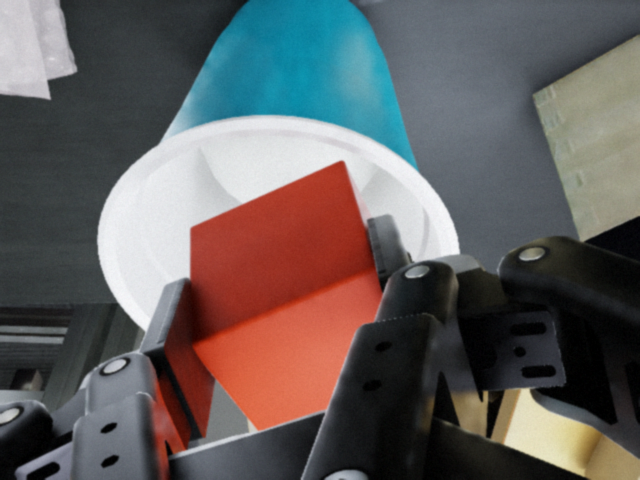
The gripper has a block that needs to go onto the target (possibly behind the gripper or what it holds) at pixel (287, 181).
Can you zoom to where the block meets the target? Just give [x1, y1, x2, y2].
[100, 30, 480, 410]
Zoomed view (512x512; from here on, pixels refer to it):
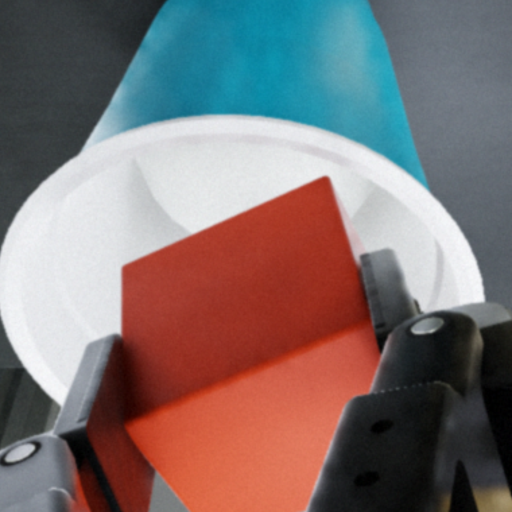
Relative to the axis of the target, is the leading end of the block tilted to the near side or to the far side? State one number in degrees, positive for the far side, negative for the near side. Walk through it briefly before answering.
Leading end at (269, 299)
30 mm back along its center line: (288, 401)
If it were straight, that would be at (260, 412)
The difference has a component of 11.3 px to the near side
At about 3.67 px/mm, that's 11.3 / 3.67 = 3.1 mm
Its rear end leans asin(3.1 / 30) = 6° that way, so its leading end points to the far side
Answer: 6
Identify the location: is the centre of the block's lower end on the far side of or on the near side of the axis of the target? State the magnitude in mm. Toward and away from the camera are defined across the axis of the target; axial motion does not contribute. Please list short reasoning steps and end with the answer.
Leading end at (269, 299), target at (252, 204)
Gap along the axis ≈ 42.9 mm
Pushed straight on, it lands at (279, 173)
Its miss has a component of 33.6 px to the near side
Scale that way ≈ 3.39 px/mm
Offset = 33.6 / 3.39 = 9.9 mm
Answer: 9.9 mm to the near side
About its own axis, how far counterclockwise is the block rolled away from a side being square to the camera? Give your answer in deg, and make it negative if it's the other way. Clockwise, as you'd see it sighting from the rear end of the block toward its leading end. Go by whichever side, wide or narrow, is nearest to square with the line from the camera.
16
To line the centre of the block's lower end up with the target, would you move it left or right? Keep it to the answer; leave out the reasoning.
left
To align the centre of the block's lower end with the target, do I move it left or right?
left
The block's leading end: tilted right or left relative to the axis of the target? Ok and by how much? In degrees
9° left
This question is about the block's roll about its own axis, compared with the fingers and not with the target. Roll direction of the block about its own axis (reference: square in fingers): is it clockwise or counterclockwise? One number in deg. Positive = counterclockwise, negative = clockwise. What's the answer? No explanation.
7
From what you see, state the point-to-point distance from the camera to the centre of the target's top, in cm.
24.3 cm
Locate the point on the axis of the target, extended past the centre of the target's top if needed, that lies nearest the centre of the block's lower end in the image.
(239, 331)
